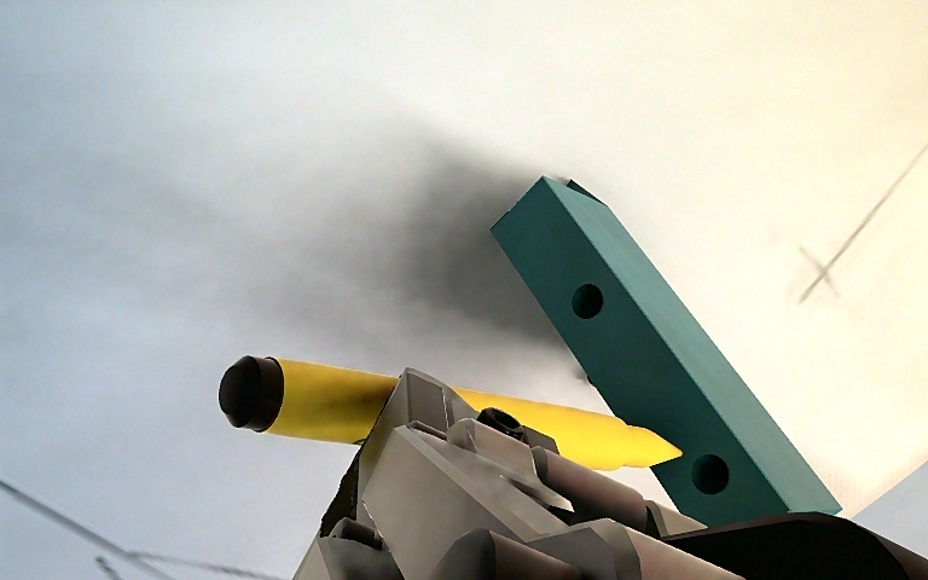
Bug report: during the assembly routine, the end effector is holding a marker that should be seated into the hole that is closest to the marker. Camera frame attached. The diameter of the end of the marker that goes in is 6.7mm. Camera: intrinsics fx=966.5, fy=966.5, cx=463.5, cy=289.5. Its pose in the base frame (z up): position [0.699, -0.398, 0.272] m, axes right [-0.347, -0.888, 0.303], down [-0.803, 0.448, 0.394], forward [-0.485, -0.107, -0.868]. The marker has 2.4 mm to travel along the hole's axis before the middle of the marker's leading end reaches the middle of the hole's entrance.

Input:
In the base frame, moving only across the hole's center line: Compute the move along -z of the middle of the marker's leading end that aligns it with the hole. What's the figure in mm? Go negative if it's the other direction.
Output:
-5.6
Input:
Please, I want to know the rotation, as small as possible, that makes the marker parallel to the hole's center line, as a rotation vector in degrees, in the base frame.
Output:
[7, -7, -4]
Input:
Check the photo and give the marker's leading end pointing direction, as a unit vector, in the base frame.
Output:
[-0.72, -0.64, -0.26]
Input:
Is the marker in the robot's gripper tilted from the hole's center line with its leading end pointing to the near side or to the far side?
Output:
Near side
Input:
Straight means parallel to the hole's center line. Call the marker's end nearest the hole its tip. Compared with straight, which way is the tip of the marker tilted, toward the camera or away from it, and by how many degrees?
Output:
Toward the camera, 11°
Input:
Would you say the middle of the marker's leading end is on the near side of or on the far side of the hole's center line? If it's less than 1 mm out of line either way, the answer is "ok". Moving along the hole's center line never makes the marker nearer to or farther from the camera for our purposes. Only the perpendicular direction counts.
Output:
Far side
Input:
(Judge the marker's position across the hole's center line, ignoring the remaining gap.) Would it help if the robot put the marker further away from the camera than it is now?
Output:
No
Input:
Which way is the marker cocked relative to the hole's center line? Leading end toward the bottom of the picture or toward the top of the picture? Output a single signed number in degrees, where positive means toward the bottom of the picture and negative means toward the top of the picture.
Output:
2
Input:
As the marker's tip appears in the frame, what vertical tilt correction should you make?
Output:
Tip tilted up
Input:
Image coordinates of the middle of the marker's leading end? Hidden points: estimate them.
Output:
(681, 453)
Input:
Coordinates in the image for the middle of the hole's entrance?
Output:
(709, 474)
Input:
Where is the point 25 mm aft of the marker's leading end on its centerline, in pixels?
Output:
(599, 442)
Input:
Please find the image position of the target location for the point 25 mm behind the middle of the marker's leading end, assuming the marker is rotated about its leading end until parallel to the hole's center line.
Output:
(620, 448)
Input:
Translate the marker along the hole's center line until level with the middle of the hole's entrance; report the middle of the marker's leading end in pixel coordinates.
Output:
(686, 453)
